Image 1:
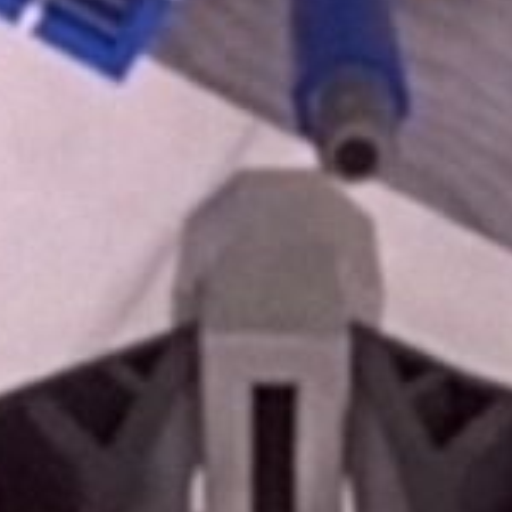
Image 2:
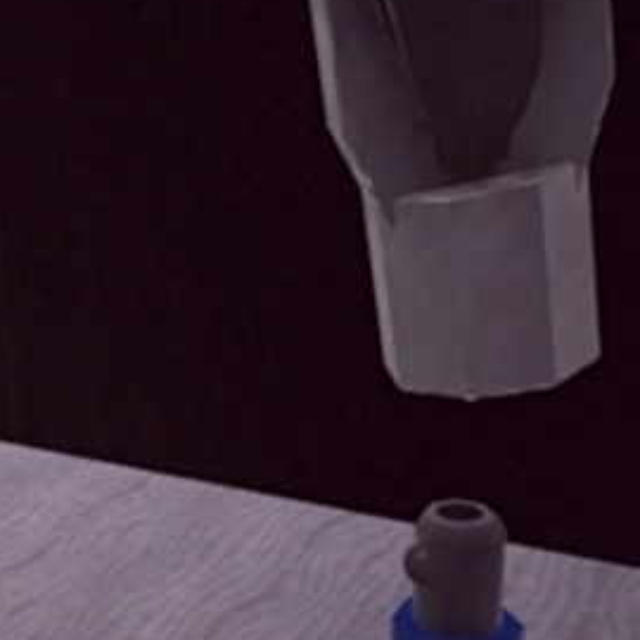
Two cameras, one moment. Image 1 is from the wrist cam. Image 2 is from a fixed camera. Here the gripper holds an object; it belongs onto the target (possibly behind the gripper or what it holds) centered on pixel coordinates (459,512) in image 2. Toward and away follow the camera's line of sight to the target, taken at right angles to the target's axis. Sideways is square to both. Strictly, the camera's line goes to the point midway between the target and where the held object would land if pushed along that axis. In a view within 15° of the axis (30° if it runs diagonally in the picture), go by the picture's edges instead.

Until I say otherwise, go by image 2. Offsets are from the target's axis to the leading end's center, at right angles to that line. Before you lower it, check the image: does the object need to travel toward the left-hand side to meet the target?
Yes

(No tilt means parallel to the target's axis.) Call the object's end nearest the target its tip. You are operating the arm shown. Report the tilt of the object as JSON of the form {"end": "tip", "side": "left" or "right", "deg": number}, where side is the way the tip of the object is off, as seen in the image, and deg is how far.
{"end": "tip", "side": "right", "deg": 6}

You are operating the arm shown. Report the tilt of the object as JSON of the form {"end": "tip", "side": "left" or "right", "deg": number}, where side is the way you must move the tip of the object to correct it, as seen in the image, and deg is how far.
{"end": "tip", "side": "left", "deg": 6}

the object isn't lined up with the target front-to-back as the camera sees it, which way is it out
forward, toward the camera
